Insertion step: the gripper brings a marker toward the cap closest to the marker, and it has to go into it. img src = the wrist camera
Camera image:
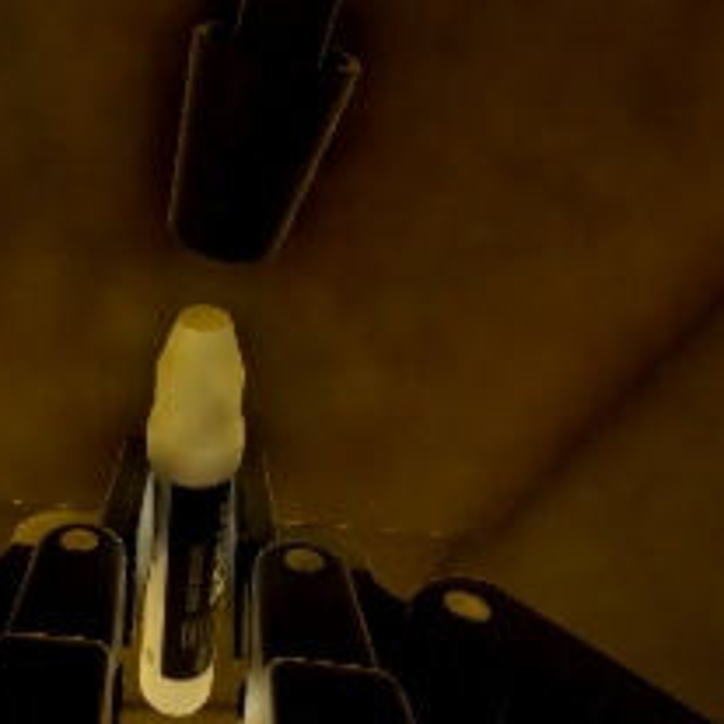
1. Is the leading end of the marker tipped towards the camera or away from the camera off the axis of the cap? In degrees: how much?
away, 0.8°

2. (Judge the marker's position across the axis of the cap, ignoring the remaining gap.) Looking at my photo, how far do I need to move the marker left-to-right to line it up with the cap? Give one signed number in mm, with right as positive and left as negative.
-0.9 mm

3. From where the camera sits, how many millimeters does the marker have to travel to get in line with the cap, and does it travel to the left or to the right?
0.9 mm, to the left

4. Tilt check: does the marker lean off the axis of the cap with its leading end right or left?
left

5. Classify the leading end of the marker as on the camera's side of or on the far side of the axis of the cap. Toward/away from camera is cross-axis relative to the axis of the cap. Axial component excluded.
far side

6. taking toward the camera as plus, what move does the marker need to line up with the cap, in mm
+2.2 mm
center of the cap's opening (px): [223, 234]
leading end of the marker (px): [204, 318]
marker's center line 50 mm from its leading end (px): [187, 530]
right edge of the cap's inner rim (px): [275, 248]
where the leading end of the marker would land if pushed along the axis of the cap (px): [230, 229]
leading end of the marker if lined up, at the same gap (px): [196, 324]
